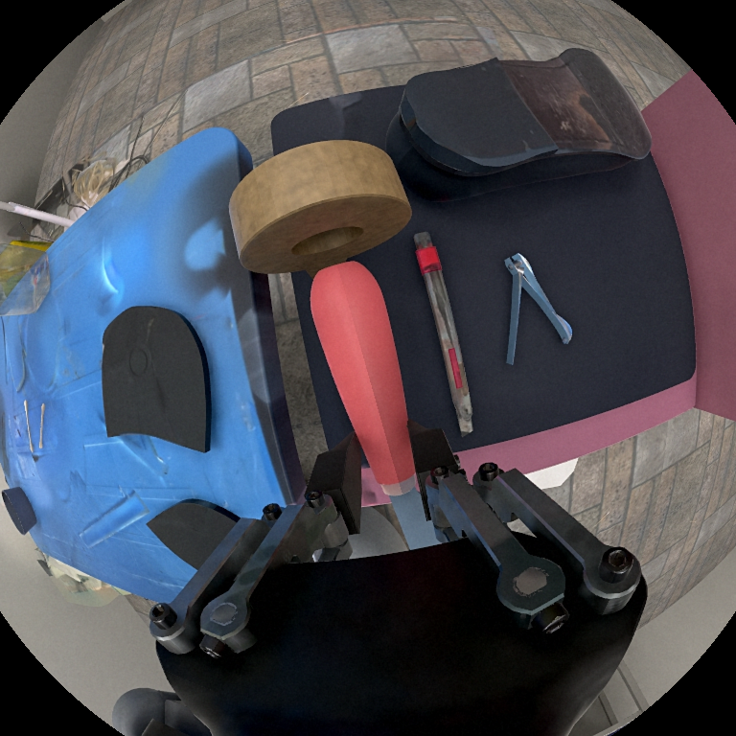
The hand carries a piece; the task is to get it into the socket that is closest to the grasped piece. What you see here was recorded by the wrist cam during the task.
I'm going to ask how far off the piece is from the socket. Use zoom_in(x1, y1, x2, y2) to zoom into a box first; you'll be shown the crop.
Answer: zoom_in(160, 170, 540, 550)
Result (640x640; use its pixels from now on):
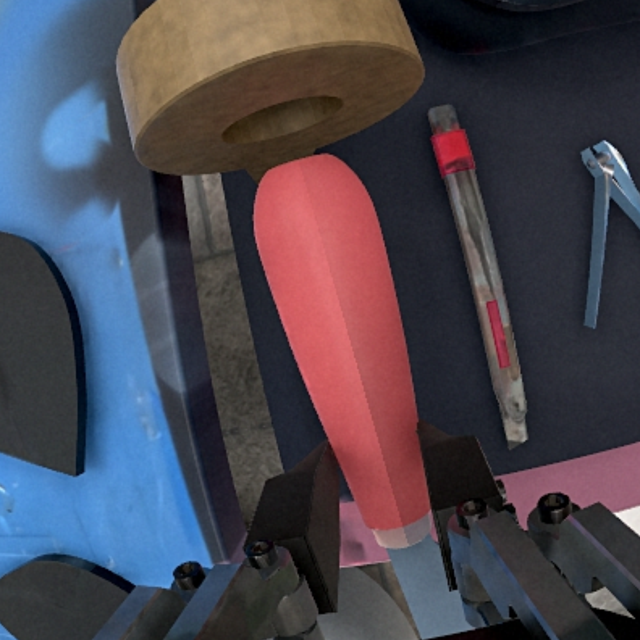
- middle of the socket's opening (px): (282, 120)
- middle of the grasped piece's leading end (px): (296, 162)
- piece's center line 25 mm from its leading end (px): (324, 255)
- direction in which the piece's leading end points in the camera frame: [-0.29, -0.94, -0.18]
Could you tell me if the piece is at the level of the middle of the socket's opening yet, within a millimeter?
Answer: no
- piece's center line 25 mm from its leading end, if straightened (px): (325, 254)
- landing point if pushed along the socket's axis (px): (285, 125)
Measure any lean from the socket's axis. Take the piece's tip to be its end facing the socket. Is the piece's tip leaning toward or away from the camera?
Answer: It's leaning toward the camera.
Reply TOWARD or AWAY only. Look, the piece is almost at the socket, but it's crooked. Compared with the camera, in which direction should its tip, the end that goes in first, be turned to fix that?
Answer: AWAY
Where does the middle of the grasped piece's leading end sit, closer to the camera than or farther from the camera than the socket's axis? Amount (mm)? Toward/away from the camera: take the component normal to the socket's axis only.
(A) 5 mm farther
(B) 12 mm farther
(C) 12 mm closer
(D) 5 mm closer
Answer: A
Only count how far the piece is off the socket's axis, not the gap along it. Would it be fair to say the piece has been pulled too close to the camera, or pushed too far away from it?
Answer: pushed
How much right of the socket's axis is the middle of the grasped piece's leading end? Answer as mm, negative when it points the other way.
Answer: 0
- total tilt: 5°
